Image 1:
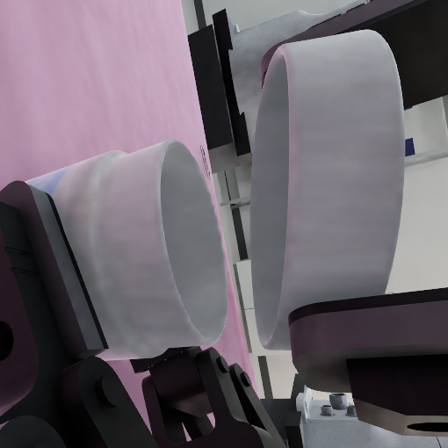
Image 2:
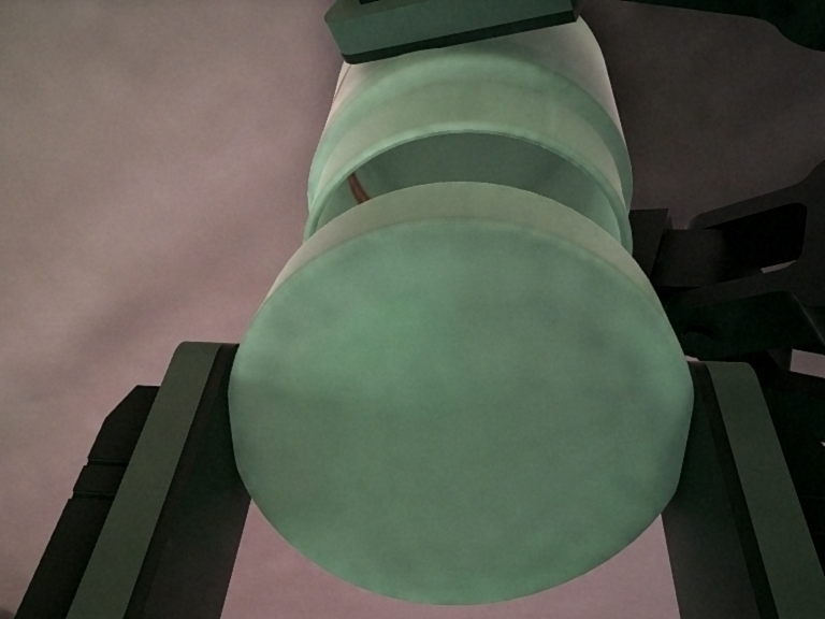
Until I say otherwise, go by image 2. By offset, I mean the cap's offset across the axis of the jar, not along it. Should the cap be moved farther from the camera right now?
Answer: No
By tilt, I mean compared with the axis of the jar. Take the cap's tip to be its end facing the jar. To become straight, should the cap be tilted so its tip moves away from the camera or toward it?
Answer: It should be tilted so its tip moves toward the camera.
